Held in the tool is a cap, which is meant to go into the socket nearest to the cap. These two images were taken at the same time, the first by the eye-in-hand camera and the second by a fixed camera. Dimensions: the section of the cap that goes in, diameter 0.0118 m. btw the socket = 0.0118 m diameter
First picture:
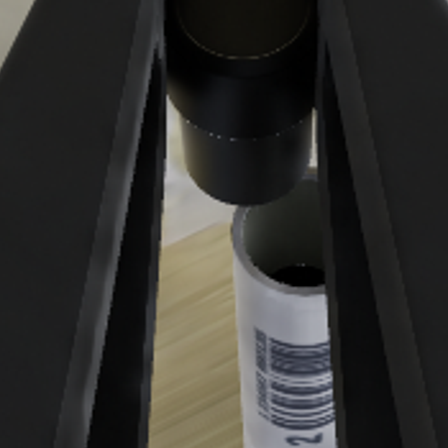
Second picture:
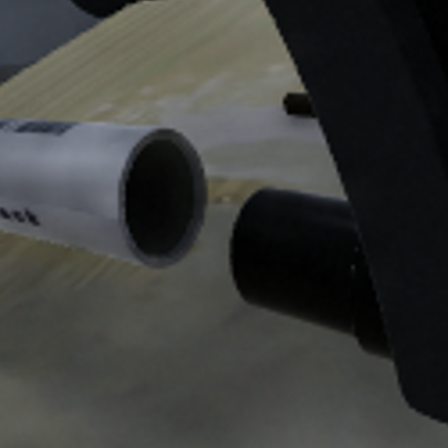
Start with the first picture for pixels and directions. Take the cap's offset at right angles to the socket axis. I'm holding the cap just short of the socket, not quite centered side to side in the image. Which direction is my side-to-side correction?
Rightward.
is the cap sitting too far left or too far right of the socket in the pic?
too far left
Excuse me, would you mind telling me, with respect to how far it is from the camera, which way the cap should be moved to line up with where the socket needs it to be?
Nearer the camera
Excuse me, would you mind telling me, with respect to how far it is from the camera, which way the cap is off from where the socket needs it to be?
Too far from the camera
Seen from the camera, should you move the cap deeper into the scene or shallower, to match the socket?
Shallower
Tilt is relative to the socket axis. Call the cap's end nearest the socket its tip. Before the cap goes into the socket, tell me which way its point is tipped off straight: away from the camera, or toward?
Away
